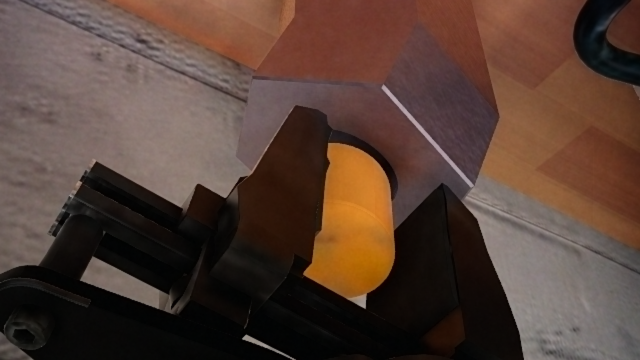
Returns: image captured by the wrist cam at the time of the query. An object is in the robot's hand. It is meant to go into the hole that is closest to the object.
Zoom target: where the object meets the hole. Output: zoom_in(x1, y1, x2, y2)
zoom_in(230, 90, 480, 340)
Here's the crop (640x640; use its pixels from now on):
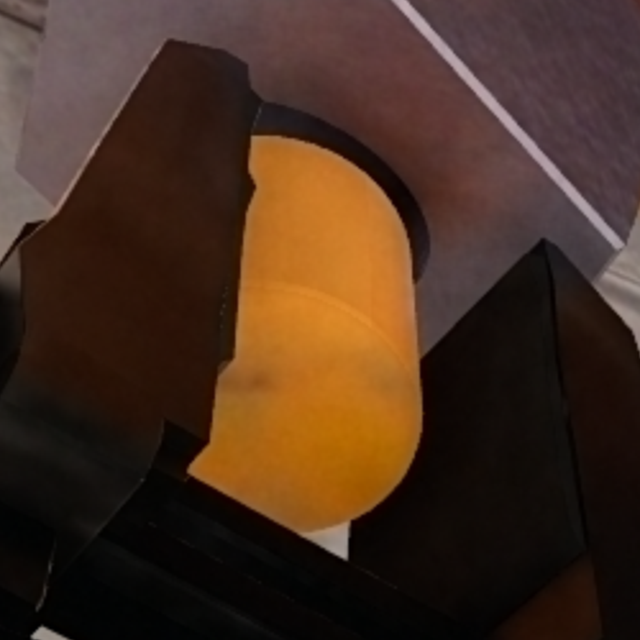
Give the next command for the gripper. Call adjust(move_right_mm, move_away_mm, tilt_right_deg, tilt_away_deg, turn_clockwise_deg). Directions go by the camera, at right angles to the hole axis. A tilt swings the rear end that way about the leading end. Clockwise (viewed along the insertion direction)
adjust(0.1, -0.4, -14, 24, 0)
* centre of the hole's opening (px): [290, 207]
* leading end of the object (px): [264, 255]
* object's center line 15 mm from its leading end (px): [259, 352]
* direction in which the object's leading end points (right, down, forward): [0.04, -0.55, 0.84]
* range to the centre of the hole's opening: 16.7 cm
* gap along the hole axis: 6.1 mm
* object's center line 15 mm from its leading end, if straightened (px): [198, 378]
